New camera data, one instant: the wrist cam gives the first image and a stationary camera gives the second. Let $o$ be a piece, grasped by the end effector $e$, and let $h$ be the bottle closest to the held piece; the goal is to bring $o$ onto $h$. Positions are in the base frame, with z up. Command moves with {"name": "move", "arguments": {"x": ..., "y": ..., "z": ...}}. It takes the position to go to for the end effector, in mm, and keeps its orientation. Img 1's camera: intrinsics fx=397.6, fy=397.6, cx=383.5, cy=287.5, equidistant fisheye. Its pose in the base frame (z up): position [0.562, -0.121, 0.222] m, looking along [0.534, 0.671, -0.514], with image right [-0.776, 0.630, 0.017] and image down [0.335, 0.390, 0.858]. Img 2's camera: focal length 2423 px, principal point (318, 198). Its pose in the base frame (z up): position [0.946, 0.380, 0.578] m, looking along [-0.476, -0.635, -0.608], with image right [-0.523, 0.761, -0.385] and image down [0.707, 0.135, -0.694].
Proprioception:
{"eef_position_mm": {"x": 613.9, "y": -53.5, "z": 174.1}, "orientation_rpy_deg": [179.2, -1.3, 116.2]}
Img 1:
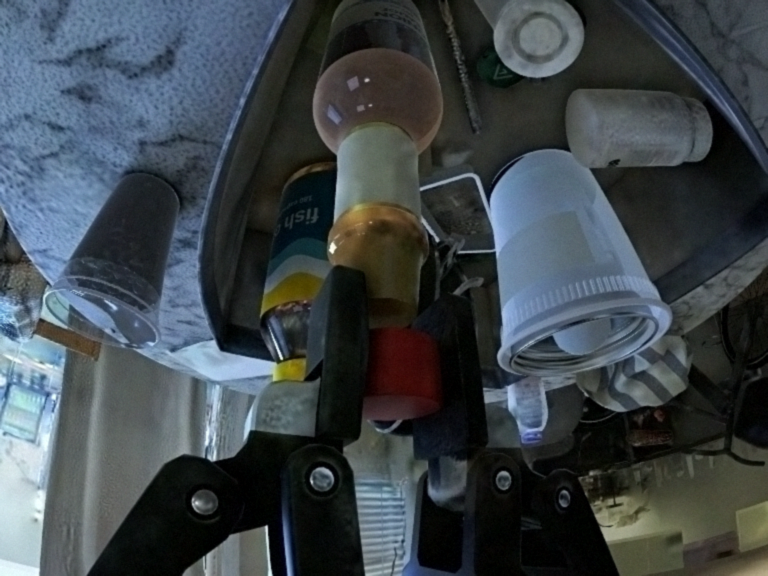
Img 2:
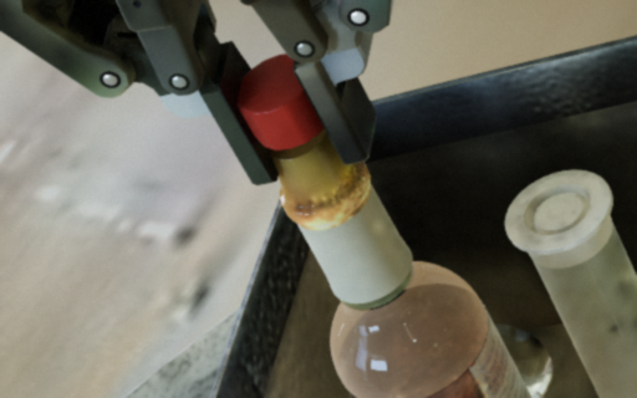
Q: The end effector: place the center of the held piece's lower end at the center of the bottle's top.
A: {"name": "move", "arguments": {"x": 613.7, "y": -56.6, "z": 167.0}}
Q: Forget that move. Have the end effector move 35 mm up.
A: {"name": "move", "arguments": {"x": 613.9, "y": -53.5, "z": 209.1}}
